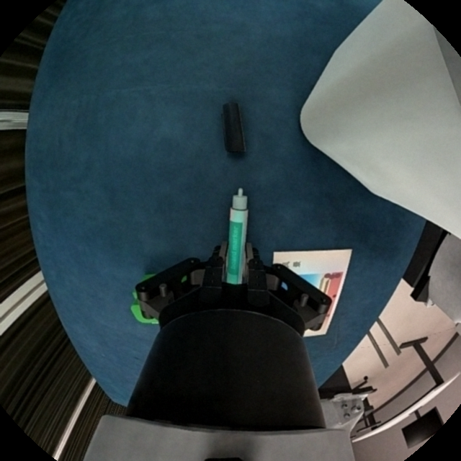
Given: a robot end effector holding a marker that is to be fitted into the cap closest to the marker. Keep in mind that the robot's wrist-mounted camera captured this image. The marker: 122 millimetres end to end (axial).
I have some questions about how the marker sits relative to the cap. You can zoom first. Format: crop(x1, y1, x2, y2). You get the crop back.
crop(170, 120, 290, 240)
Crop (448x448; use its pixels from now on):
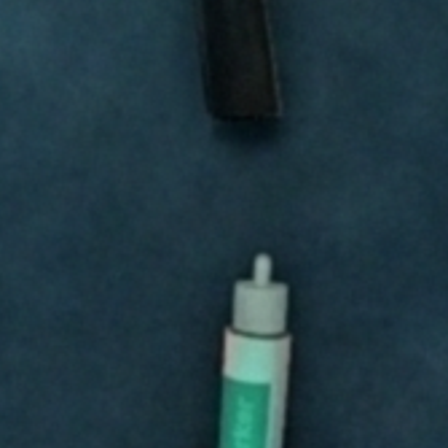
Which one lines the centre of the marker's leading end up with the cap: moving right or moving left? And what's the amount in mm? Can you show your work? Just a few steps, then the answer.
Leading end at x=263, y=254, cap at x=246, y=118
Gap along the axis ≈ 33.1 mm
Pushed straight in, it lands at x=248, y=118
Its miss has a component of 1.3 px right
Scale that way ≈ 4.25 px/mm
Offset = 1.3 / 4.25 = 0.3 mm
Final answer: 0.3 mm left
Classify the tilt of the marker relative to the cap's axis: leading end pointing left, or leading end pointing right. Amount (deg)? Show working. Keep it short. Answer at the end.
Leading end at x=263, y=254
30 mm back along its center line: x=255, y=374
If it were straight, that would be at x=275, y=372
The difference has a component of 20.1 px left
At about 3.97 px/mm, that's 20.1 / 3.97 = 5.1 mm
Its rear end leans asin(5.1 / 30) = 10° that way, so its leading end points right
Final answer: 10° right
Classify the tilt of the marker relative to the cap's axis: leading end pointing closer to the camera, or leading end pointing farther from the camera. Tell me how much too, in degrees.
2° farther
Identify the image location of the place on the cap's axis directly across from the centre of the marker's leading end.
x=262, y=254
